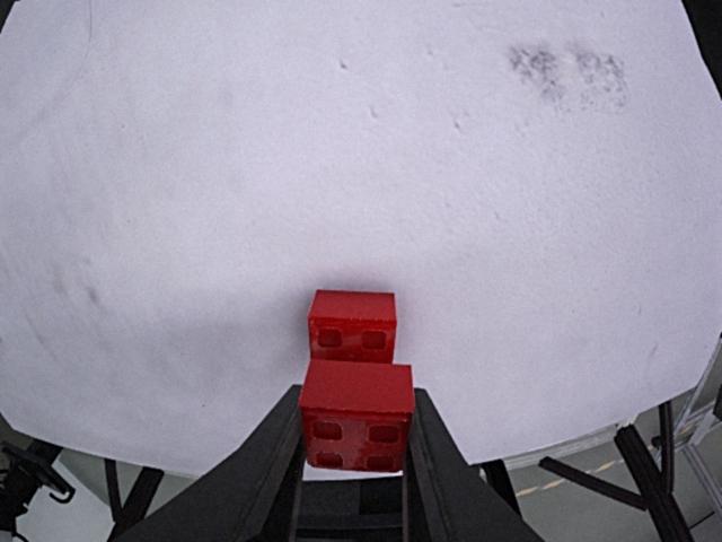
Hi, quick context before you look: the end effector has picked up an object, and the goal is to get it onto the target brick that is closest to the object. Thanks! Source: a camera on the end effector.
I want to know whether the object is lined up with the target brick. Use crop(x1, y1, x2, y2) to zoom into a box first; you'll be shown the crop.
crop(280, 280, 470, 470)
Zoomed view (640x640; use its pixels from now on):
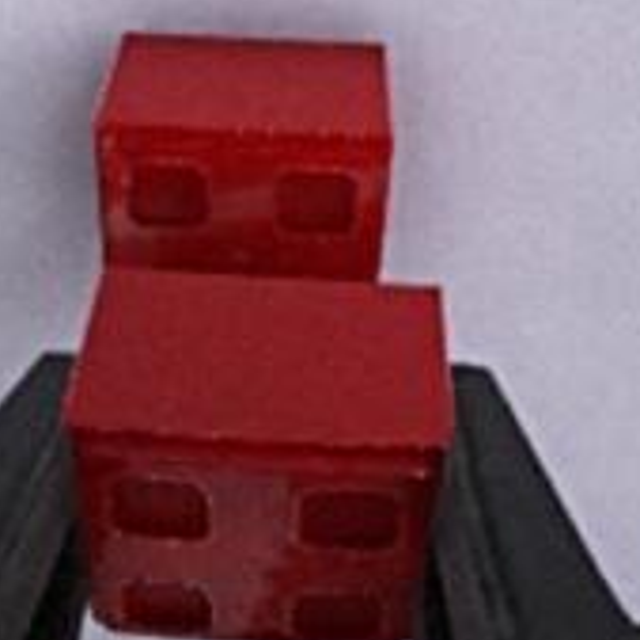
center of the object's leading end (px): (267, 392)
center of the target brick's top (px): (239, 258)
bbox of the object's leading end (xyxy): [99, 264, 443, 493]
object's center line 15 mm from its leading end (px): (257, 514)
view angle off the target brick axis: 40.4°
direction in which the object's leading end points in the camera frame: [0.06, -0.45, 0.89]
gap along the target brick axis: 17 mm
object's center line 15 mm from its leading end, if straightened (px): (259, 512)
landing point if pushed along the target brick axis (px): (274, 282)
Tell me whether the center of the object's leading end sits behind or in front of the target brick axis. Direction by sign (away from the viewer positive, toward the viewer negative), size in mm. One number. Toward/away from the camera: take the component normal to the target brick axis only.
3
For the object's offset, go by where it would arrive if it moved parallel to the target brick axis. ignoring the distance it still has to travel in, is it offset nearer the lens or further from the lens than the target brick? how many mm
further from the lens, 3 mm
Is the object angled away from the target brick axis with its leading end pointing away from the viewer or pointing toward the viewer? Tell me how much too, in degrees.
toward, 0.8°
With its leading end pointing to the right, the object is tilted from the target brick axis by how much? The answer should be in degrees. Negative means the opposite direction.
0.8
